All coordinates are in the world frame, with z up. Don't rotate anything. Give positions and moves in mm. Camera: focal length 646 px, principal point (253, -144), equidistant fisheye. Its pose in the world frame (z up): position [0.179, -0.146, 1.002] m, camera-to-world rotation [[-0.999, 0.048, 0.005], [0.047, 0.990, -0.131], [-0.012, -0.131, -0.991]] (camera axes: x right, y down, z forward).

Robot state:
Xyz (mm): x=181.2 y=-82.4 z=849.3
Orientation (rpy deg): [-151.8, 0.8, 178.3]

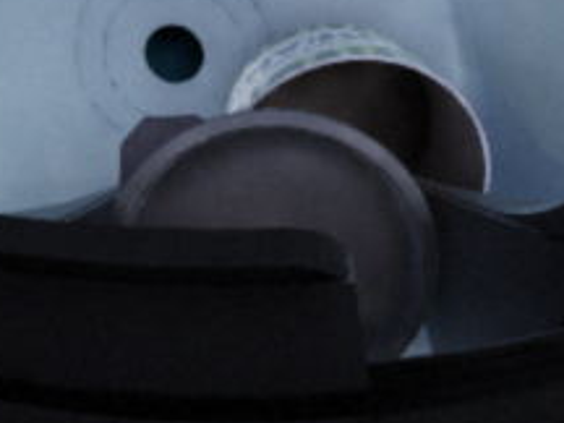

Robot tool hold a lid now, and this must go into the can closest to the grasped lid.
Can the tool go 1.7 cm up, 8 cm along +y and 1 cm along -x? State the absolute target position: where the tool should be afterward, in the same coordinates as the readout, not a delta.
x=171.2 y=-2.4 z=866.3

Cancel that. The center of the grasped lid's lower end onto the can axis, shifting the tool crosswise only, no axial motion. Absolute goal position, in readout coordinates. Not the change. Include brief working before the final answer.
Now at x=181.2 y=-82.4 z=849.3
Move by x=-19.0 y=-10.6 z=0.0
x: 181.2 - 19.0 = 162.2
y: -82.4 - 10.6 = -93.0
z: 849.3 + 0.0 = 849.3
=> x=162.2 y=-93.0 z=849.3

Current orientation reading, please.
[-151.8, 0.8, 178.3]
